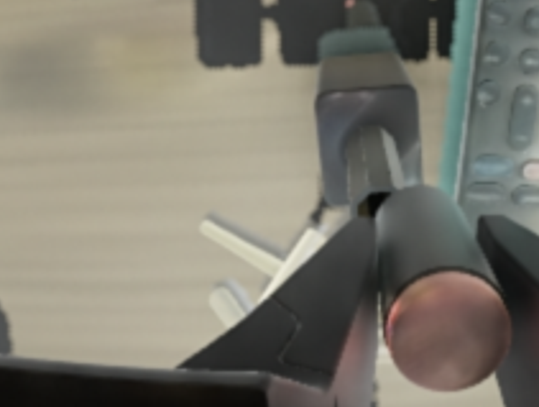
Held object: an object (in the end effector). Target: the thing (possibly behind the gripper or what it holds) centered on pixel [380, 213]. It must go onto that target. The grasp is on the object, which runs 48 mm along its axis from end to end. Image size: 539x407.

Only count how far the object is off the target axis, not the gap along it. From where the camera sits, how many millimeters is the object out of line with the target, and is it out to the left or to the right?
6.8 mm, to the right
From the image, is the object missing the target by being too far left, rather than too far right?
No
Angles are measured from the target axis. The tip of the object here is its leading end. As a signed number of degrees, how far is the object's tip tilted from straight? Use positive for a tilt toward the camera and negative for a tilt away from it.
-10°
